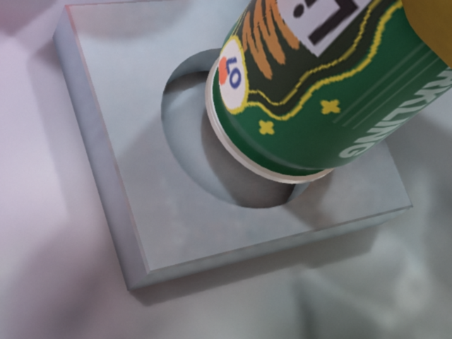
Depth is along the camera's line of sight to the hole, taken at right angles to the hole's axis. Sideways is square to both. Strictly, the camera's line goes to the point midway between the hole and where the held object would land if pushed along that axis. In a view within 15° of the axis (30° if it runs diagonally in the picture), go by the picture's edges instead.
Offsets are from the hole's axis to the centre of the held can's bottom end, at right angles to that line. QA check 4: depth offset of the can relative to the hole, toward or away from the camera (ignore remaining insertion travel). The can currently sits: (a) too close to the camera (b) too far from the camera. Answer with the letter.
b

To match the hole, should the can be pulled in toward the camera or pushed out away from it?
Pulled in
